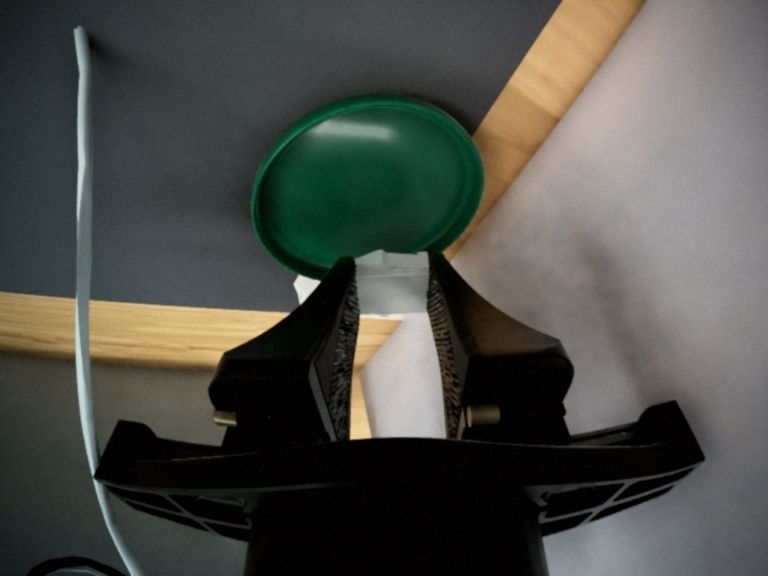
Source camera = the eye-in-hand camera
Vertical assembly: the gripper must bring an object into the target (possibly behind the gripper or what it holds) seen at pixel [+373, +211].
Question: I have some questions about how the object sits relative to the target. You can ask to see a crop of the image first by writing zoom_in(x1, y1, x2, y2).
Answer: zoom_in(160, 0, 610, 450)
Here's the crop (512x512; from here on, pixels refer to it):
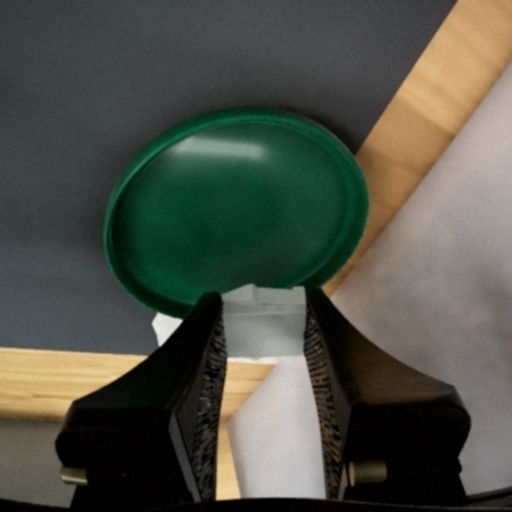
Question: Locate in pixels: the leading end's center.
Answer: (262, 315)
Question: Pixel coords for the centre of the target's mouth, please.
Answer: (243, 240)
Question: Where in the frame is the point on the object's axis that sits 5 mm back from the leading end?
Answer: (263, 326)
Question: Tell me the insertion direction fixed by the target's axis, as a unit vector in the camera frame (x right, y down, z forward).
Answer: [-0.22, -0.80, 0.55]
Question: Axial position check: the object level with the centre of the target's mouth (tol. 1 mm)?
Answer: No
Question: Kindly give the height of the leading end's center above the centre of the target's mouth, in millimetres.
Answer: 16.8
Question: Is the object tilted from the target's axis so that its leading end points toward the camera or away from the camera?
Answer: Away
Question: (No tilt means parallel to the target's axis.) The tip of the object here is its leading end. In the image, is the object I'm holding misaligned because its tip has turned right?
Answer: Yes
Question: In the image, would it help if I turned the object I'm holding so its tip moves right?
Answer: No
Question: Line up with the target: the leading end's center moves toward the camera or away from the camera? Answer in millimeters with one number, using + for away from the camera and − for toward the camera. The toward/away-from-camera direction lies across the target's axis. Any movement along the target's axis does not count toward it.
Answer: -19.1
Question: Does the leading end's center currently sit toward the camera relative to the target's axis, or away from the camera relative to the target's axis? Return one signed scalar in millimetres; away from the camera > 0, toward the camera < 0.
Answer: 19.1
